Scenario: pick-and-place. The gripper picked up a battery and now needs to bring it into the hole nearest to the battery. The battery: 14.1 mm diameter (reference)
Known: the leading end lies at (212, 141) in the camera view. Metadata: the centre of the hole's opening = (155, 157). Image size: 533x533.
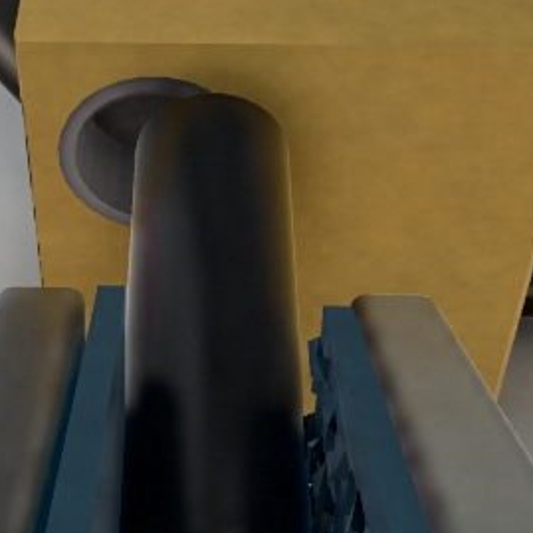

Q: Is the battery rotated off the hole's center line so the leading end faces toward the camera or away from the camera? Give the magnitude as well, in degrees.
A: 0 degrees
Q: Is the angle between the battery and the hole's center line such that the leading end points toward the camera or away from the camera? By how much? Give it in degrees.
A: 0 degrees
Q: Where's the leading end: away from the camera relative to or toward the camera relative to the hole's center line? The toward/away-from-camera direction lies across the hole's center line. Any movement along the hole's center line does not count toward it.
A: Toward
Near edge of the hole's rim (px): (156, 90)
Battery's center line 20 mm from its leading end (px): (212, 292)
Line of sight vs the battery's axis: 39 degrees
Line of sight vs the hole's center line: 39 degrees
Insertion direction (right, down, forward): [0.02, -0.74, 0.67]
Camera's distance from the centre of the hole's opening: 12.7 cm
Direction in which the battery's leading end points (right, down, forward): [0.02, -0.74, 0.67]
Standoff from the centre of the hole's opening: 1.0 mm
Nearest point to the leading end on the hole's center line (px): (155, 164)
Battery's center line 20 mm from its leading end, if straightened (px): (211, 292)
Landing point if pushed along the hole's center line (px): (212, 135)
